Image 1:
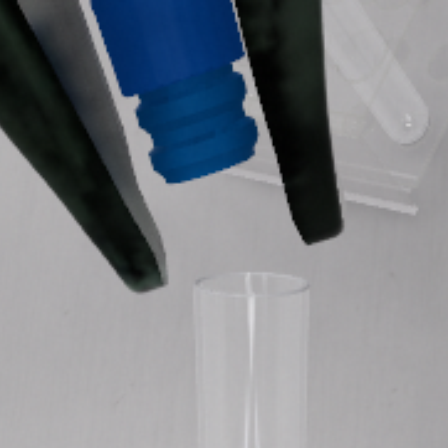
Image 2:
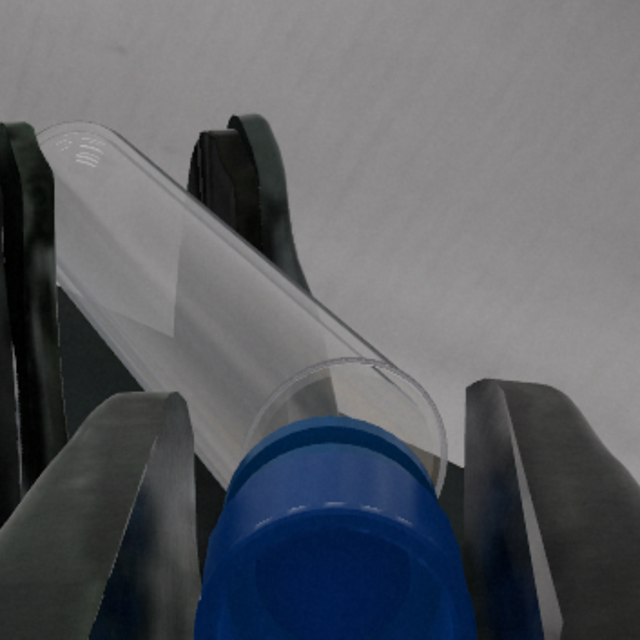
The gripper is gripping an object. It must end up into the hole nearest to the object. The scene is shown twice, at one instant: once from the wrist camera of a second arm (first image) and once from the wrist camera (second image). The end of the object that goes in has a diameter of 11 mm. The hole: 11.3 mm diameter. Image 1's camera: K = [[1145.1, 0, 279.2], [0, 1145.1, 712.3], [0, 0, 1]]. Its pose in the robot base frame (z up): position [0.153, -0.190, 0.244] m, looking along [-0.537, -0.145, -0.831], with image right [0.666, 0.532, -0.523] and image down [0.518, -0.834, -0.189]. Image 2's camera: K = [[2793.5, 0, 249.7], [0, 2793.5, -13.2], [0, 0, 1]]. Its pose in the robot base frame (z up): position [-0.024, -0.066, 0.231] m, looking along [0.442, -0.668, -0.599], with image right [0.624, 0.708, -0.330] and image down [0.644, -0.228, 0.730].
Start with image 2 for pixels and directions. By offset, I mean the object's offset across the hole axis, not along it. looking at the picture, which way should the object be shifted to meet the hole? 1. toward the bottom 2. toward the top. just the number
1
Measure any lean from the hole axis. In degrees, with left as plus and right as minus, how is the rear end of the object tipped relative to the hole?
+16°
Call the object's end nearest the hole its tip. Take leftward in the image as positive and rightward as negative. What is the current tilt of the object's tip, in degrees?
-16°
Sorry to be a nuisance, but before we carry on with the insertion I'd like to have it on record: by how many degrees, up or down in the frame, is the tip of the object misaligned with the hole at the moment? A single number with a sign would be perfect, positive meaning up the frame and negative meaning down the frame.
+2°
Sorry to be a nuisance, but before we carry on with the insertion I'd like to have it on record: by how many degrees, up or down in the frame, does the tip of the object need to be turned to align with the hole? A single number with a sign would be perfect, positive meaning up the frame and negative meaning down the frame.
-2°
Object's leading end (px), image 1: [210, 168]
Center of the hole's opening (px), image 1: [251, 282]
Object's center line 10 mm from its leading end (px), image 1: [178, 57]
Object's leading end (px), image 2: [330, 508]
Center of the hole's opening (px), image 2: [344, 464]
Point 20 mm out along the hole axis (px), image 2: [468, 590]
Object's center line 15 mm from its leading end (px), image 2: [334, 628]
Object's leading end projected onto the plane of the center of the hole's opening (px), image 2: [274, 447]
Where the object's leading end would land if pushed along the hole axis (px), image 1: [213, 279]
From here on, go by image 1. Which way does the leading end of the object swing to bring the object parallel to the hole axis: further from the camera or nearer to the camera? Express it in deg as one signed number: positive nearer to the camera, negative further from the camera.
1
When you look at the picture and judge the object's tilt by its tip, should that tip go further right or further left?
The tip should go further left.
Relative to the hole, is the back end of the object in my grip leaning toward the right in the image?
No
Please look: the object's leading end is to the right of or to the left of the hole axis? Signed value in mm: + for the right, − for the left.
-3.9
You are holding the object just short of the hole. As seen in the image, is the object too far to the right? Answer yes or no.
No
